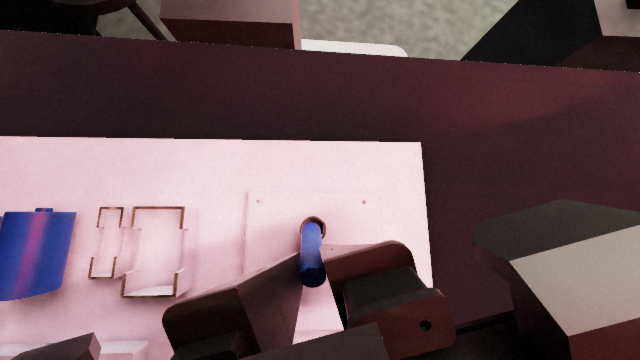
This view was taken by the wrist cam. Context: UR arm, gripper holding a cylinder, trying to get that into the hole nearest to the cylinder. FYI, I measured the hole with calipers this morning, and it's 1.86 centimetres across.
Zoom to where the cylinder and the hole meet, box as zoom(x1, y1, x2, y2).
zoom(260, 180, 370, 290)
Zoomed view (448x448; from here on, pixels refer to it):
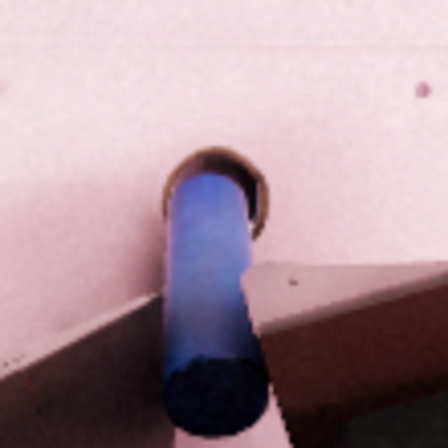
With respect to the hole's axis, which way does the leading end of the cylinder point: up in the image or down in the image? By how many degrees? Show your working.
Leading end at [207, 205]
30 mm back along its center line: [212, 307]
If it were straight, that would be at [207, 222]
The difference has a component of 88.7 px down in the image
At about 6.32 px/mm, that's 88.7 / 6.32 = 14.0 mm
Its back end leans asin(14.0 / 30) = 28° that way, so its leading end points up in the image
=> 28 degrees up
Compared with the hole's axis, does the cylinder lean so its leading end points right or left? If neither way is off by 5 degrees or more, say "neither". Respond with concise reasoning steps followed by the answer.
Leading end at [207, 205]
30 mm back along its center line: [212, 307]
If it were straight, that would be at [207, 222]
The difference has a component of 5.7 px right
At about 6.1 px/mm, that's 5.7 / 6.1 = 0.9 mm
Its back end leans asin(0.9 / 30) = 2° that way, so its leading end points left
=> neither
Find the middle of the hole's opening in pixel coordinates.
[215, 201]
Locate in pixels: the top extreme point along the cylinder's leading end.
[208, 171]
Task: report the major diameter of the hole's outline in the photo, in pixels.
92
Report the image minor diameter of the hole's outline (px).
90
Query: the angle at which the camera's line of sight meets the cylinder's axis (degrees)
33
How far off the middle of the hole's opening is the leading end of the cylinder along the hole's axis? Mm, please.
Hard to tell from nearly end-on: roughly 0 to 15 mm. A side view would help.
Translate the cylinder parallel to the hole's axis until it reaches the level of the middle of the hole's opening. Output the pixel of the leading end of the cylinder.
[207, 203]
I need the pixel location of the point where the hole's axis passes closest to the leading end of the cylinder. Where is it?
[215, 203]
